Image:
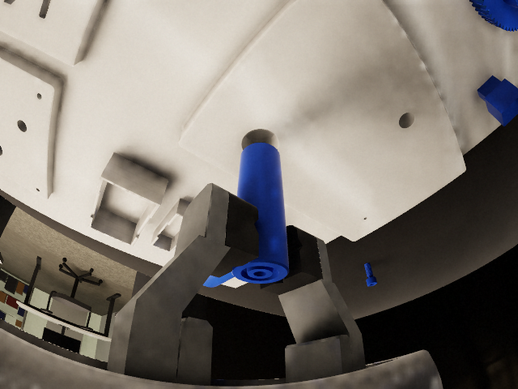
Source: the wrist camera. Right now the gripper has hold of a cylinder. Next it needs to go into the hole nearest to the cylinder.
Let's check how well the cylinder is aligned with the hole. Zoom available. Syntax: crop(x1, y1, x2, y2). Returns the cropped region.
crop(160, 80, 380, 300)
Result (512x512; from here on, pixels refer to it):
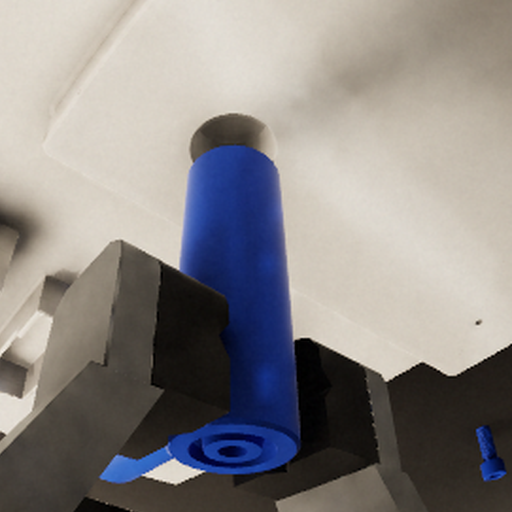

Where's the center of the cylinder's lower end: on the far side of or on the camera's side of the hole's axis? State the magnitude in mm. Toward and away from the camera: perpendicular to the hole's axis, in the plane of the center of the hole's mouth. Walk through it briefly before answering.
Leading end at [233, 181], hole at [233, 150]
Gap along the axis ≈ 13.9 mm
Pushed straight in, it lands at [231, 135]
Its miss has a component of 14.7 px towards the camera
Scale that way ≈ 4.15 px/mm
Offset = 14.7 / 4.15 = 3.5 mm
So: Camera's side, 3.5 mm

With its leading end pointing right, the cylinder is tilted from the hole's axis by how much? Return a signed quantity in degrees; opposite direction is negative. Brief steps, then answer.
Leading end at [233, 181]
30 mm back along its center line: [233, 321]
If it were straight, that would be at [240, 321]
The difference has a component of 7.1 px left
At about 7.31 px/mm, that's 7.1 / 7.31 = 1.0 mm
Its tail end leans asin(1.0 / 30) = 2° that way, so its leading end points right
So: 2
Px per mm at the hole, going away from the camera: 4.1
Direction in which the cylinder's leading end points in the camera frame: [0.01, -0.74, 0.67]
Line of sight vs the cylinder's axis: 39 deg
